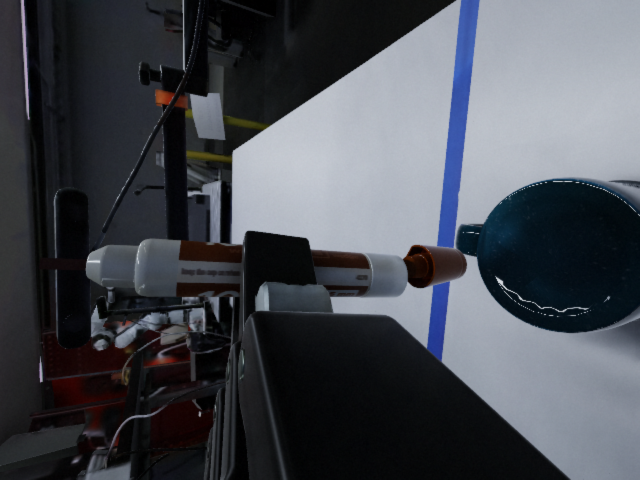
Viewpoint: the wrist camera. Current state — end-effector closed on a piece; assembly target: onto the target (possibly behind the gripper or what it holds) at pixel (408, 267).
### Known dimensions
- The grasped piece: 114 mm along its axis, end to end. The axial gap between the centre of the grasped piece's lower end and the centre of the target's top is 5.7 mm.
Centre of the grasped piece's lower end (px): (393, 275)
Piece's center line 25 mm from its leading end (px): (340, 274)
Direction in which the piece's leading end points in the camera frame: [0.92, 0.08, 0.39]
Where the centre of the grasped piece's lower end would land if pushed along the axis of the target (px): (404, 275)
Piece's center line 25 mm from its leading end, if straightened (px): (343, 280)

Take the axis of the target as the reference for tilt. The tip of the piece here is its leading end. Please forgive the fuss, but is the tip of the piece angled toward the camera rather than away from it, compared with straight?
Yes

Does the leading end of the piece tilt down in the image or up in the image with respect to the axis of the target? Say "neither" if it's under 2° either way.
Down

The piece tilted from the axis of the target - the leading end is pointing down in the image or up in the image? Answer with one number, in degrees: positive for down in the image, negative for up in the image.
6

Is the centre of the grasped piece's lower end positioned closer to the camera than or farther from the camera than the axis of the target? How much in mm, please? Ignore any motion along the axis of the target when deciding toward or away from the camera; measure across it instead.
3 mm farther

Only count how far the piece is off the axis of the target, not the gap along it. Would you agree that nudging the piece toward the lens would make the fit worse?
No
